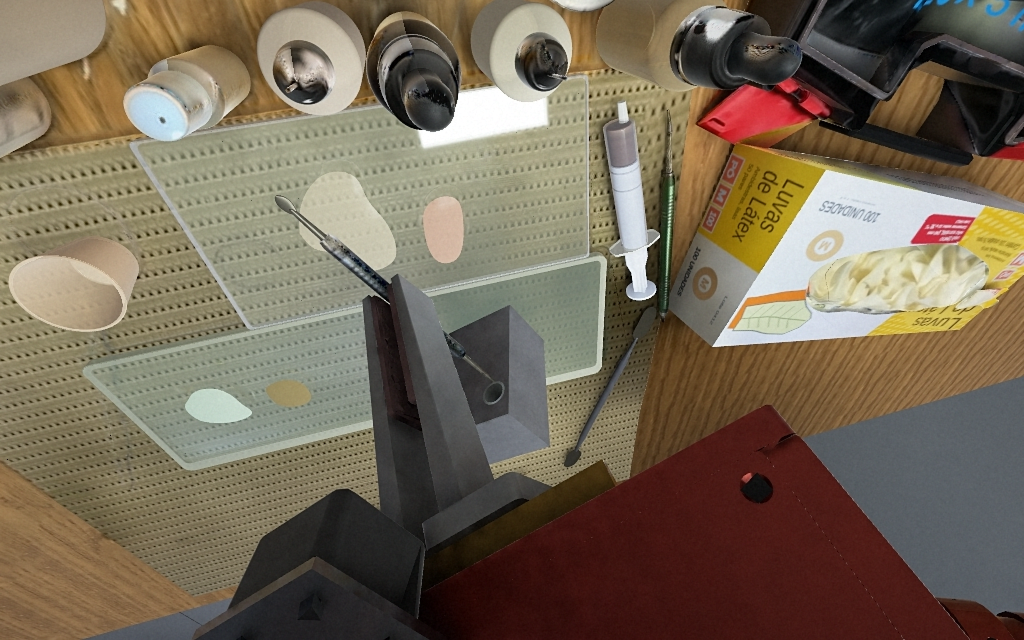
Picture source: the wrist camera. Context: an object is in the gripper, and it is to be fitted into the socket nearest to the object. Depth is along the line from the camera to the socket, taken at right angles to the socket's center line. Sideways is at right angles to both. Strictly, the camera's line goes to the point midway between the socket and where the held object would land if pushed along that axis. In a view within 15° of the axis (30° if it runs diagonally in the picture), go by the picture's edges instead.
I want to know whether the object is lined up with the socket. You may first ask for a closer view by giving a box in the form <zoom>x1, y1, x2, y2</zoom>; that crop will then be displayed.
<zoom>440, 350, 540, 450</zoom>
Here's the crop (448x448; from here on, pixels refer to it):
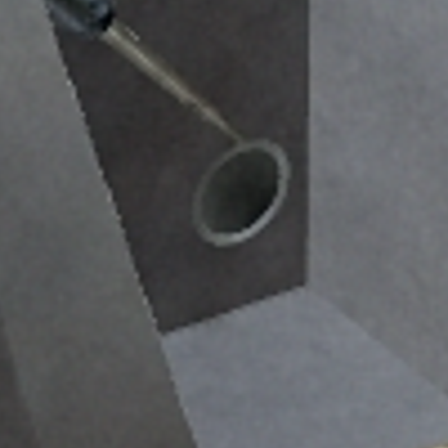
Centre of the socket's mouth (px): (240, 191)
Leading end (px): (243, 141)
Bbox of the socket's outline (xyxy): [200, 149, 280, 234]
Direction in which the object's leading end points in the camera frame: [0.56, 0.58, 0.59]
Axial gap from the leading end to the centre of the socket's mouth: 2.9 mm
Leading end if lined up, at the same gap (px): (224, 178)
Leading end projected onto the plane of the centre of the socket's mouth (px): (258, 154)
